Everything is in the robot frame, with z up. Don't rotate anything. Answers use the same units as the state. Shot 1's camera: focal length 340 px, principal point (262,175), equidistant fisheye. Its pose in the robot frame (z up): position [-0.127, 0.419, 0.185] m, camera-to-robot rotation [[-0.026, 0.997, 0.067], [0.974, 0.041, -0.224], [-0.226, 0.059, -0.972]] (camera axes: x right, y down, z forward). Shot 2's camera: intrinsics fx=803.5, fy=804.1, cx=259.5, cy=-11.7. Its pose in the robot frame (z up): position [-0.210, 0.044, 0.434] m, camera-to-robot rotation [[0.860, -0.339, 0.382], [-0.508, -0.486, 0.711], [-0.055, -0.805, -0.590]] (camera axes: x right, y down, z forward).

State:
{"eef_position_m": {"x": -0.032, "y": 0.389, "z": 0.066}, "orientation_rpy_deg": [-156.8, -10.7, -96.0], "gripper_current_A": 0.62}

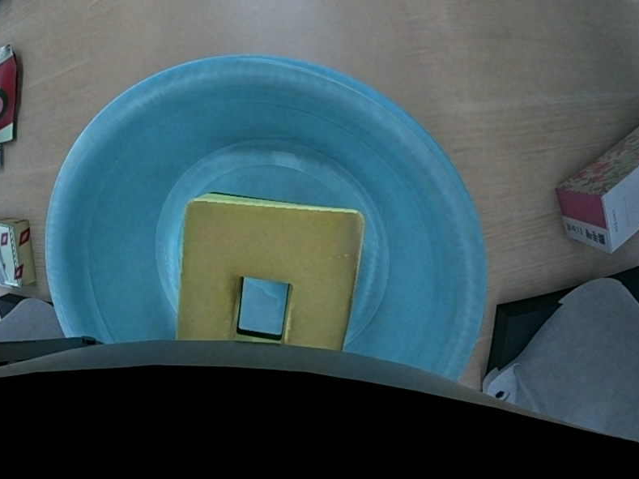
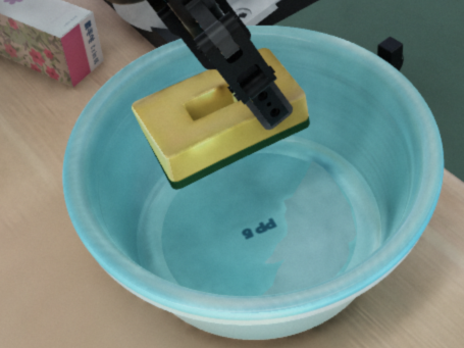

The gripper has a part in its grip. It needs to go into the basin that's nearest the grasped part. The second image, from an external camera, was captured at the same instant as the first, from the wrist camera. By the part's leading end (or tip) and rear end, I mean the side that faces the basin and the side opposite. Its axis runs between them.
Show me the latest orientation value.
[-156.8, -10.7, -96.0]
